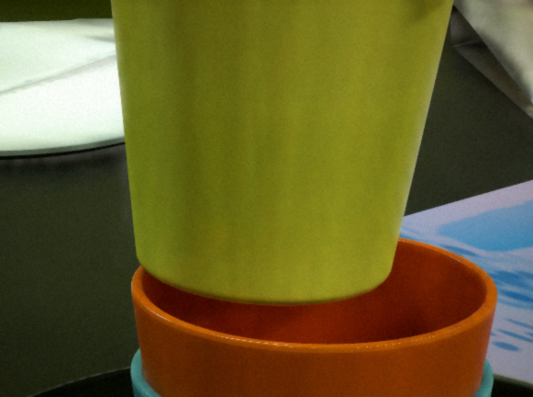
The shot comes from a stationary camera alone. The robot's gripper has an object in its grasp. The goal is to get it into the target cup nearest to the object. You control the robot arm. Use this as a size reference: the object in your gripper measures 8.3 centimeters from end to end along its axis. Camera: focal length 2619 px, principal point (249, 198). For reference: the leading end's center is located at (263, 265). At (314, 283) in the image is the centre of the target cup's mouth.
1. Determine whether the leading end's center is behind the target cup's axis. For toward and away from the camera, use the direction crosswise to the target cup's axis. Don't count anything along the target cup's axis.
yes

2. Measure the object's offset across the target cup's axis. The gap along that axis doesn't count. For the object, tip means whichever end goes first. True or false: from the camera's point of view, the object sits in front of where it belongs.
False

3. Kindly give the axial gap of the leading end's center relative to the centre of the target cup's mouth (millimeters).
1.5 mm

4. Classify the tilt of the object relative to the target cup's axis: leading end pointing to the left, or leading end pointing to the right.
left

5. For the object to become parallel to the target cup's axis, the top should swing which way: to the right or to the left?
left

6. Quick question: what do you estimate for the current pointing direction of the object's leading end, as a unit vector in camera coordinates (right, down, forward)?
[-0.06, 0.95, 0.29]

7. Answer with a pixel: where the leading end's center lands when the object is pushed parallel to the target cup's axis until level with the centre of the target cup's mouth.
(263, 272)

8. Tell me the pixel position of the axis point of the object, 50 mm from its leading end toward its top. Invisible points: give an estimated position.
(277, 39)

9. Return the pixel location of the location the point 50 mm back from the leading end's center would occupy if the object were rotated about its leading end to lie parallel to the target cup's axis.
(267, 39)

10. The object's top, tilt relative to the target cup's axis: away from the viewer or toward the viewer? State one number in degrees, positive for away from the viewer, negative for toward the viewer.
0
